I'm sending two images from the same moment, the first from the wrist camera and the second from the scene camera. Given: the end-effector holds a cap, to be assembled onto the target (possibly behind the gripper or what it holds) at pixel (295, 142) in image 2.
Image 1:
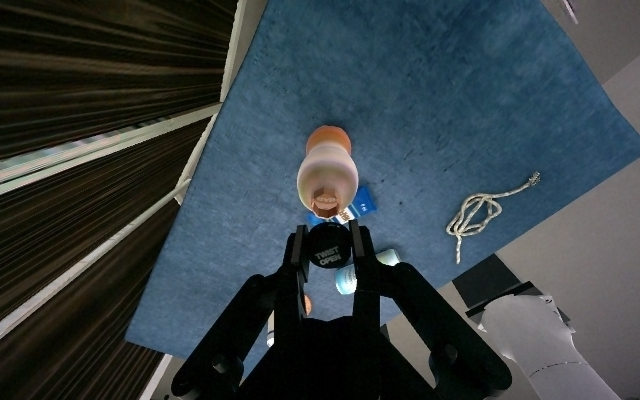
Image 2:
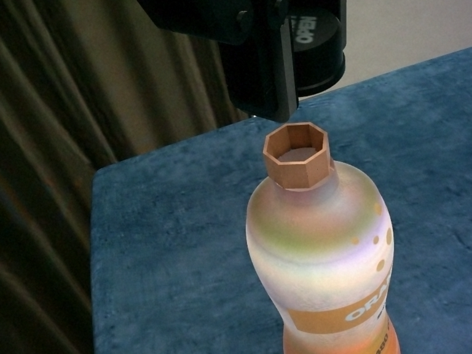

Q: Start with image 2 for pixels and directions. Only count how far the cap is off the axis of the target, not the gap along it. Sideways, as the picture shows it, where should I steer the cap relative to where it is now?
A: Further left
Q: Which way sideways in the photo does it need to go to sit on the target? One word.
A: left
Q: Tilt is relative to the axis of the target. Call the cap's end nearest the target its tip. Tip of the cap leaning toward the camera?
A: No
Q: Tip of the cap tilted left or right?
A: Left
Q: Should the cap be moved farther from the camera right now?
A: Yes
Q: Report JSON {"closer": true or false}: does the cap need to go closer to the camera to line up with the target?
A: {"closer": false}
